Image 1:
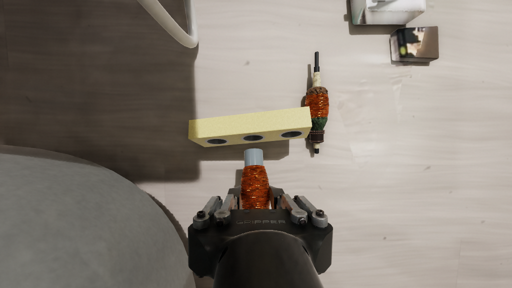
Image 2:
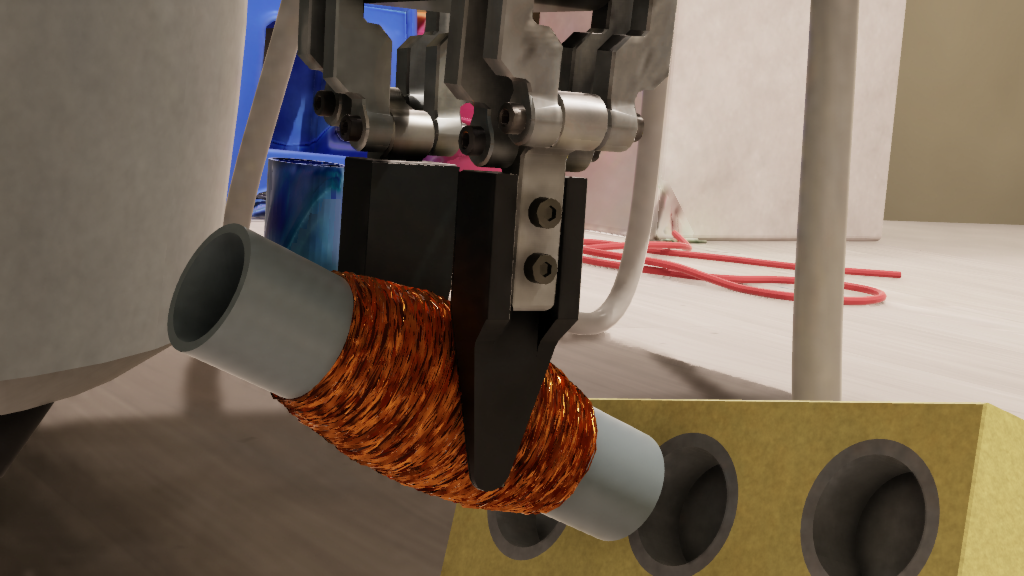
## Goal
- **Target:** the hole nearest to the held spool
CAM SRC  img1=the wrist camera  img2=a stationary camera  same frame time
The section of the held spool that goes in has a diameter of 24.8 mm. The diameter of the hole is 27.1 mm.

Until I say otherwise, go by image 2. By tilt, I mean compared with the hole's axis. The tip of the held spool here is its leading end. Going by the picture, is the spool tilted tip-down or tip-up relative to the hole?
tip-down

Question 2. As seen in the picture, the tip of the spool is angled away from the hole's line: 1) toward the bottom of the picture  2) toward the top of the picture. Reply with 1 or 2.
1

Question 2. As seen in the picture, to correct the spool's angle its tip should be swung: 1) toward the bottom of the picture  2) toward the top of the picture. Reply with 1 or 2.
2
